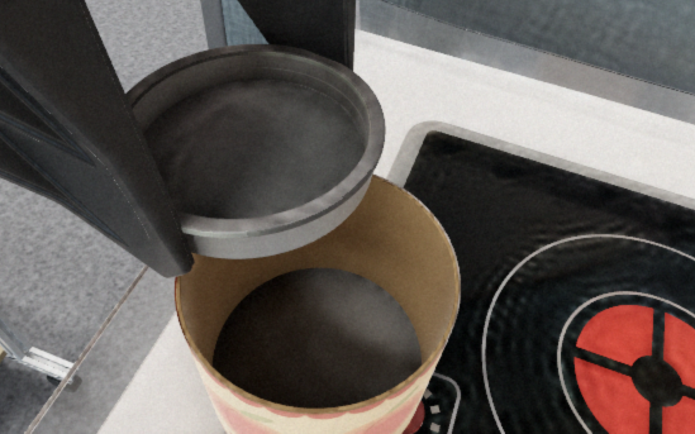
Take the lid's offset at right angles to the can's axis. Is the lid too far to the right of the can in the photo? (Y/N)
N

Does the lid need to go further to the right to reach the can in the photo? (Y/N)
Y

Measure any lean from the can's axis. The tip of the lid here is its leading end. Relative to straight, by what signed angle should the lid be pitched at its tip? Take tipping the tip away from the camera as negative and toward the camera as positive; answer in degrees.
-3°

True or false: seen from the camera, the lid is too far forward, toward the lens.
False

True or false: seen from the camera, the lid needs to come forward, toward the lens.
True

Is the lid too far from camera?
Yes

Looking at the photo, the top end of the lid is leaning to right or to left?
left

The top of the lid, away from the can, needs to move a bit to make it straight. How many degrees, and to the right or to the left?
2° to the right
